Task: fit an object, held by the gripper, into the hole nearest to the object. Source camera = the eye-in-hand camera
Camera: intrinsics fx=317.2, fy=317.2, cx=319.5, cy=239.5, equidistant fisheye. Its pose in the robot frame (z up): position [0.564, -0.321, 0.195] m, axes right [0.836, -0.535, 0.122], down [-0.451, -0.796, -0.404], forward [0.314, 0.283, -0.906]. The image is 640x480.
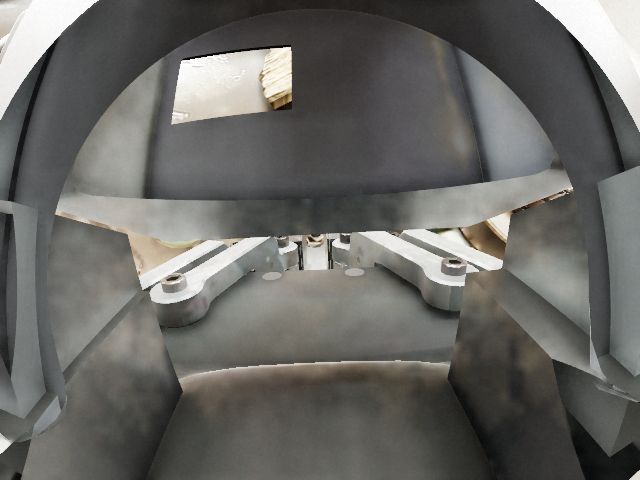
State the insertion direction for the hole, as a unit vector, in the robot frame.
[0.00, 0.00, -1.00]
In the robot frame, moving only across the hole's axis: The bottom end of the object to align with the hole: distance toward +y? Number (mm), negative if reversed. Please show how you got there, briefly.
Move to the right ≈ 4.7 mm, along [0.68, -0.73, 0.00]
Move further from the camera ≈ -0.5 mm, along [0.73, 0.68, 0.00]
y: 4.7 × -0.73 + -0.5 × 0.68 = -3.8 mm
So: -3.8
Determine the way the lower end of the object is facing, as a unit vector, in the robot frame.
[0.18, 0.22, -0.96]
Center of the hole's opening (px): [317, 252]
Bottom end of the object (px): [314, 234]
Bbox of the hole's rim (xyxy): [302, 237, 333, 266]
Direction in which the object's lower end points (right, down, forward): [-0.09, 0.13, 0.99]
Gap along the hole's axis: 20.6 mm
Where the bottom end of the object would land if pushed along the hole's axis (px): [310, 249]
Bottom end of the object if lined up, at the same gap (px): [322, 238]
